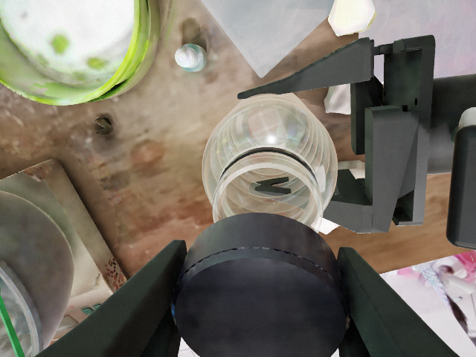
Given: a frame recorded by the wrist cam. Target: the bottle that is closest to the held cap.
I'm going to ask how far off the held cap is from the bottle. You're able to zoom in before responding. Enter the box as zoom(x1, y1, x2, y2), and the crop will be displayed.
zoom(70, 67, 360, 357)
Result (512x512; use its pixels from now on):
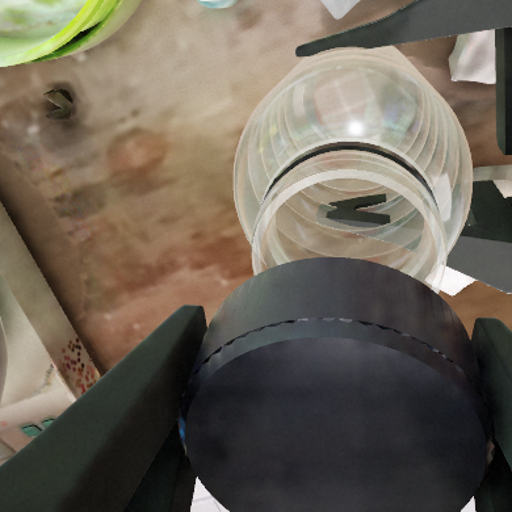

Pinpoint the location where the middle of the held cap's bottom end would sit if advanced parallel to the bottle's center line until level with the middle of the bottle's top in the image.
[340, 279]

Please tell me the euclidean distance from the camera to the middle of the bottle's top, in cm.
10.3 cm

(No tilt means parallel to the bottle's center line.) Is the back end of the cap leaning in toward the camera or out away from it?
away

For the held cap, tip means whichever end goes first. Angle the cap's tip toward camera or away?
away

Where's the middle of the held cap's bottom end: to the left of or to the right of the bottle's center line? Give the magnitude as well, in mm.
1.1 mm left

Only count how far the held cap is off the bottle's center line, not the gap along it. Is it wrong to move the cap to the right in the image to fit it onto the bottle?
No

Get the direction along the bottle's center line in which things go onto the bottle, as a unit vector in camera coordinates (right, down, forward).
[0.10, -0.33, 0.94]

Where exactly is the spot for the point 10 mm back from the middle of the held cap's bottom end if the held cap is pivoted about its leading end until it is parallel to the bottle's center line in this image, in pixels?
[333, 422]

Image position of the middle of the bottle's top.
[347, 262]

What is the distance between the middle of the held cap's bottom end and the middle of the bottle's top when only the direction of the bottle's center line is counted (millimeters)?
27.8

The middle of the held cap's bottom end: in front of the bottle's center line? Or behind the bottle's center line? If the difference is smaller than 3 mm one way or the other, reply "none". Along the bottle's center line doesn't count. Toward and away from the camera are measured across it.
Behind

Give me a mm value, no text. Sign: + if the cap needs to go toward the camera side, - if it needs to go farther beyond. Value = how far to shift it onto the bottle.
3.7

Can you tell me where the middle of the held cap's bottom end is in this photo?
[335, 371]

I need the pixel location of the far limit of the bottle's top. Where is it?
[343, 345]

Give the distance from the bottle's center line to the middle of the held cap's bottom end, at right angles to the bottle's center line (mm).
3.9
